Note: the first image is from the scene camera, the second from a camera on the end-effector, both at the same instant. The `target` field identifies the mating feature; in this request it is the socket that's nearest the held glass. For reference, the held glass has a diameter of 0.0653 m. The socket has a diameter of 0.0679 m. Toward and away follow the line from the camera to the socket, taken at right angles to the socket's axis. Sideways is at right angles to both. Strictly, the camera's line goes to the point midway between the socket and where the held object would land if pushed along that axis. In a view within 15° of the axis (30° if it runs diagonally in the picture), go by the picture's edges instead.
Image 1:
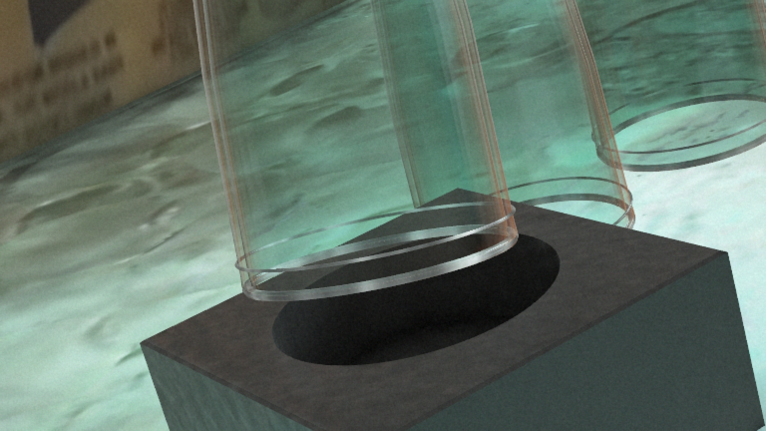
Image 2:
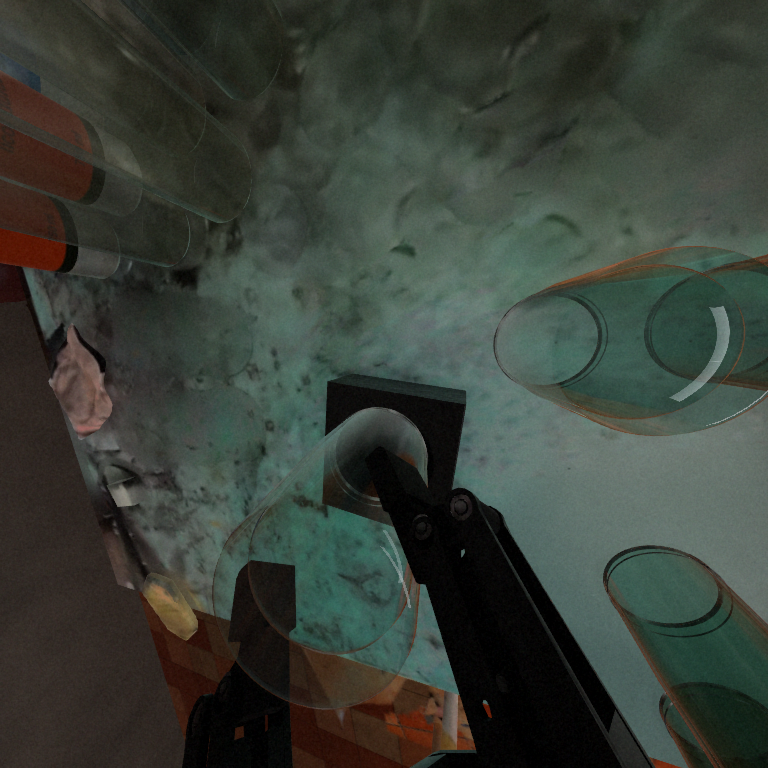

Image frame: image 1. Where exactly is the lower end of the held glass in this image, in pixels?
(380, 265)
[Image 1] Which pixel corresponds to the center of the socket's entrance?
(414, 294)
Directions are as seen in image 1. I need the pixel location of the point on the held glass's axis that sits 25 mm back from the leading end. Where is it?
(359, 158)
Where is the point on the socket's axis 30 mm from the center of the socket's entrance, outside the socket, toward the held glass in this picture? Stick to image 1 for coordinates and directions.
(380, 173)
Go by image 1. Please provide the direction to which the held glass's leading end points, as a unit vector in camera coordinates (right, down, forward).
[0.20, 0.97, 0.13]
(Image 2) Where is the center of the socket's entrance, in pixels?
(385, 458)
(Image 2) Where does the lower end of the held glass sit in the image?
(378, 454)
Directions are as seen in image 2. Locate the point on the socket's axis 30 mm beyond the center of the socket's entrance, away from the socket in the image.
(369, 481)
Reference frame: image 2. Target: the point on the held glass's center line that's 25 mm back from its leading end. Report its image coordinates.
(371, 468)
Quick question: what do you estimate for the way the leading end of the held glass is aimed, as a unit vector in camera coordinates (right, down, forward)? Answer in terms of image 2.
[0.13, -0.05, 0.99]
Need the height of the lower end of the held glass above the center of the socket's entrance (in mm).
7.5
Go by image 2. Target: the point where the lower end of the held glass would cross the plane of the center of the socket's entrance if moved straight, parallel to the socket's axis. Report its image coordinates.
(382, 449)
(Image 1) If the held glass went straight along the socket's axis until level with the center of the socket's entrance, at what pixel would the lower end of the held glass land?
(389, 294)
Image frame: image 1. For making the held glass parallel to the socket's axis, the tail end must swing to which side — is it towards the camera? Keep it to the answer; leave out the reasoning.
Yes
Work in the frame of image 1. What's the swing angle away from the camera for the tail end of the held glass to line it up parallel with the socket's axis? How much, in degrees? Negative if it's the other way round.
-11.8
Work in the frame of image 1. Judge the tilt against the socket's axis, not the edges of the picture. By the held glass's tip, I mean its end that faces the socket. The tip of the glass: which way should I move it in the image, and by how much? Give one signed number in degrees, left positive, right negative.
-4.5°
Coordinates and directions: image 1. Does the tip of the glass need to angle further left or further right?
Further right
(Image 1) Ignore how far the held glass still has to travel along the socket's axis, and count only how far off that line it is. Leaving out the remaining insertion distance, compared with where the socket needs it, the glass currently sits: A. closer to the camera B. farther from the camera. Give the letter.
B
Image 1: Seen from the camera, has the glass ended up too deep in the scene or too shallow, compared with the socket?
Too deep
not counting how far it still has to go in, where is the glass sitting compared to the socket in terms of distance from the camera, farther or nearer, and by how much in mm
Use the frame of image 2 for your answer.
nearer, 4.3 mm
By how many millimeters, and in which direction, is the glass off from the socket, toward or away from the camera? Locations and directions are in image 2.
4.3 mm toward the camera
